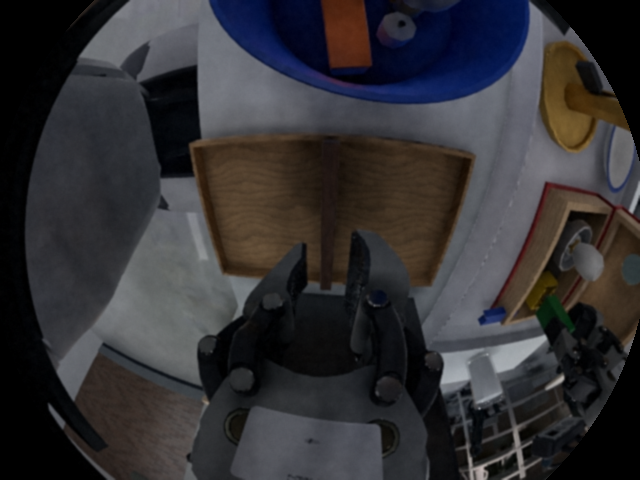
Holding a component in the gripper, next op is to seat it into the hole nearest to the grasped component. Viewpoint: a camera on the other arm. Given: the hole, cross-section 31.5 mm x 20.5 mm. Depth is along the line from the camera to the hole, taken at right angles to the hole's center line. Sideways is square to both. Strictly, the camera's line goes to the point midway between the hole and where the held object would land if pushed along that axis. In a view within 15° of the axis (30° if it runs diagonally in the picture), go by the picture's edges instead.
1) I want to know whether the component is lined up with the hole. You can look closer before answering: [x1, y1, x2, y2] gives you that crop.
[490, 240, 590, 340]
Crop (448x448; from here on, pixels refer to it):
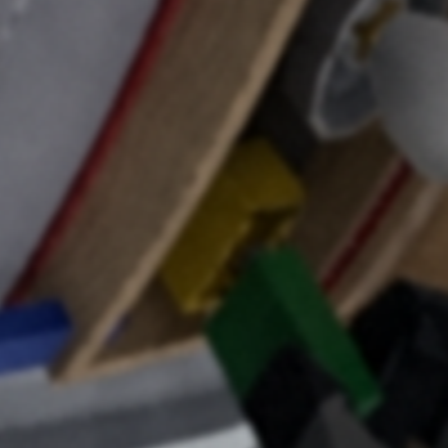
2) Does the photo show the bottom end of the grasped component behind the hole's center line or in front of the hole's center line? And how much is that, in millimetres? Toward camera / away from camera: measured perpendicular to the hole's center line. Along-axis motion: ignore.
Unclear from this view: somewhere between 3.0 mm in front and 12.0 mm behind. I'd look again from closer, or from another side.
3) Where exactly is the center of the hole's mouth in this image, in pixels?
x=247, y=257
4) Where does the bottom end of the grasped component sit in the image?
x=239, y=266
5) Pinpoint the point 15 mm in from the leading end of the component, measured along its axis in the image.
x=264, y=309
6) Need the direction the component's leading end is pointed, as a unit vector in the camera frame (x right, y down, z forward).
[0.10, -0.58, 0.81]
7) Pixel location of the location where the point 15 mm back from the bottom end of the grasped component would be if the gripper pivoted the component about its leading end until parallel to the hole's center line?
x=265, y=309
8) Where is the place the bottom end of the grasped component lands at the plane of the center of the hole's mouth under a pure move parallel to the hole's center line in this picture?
x=237, y=264
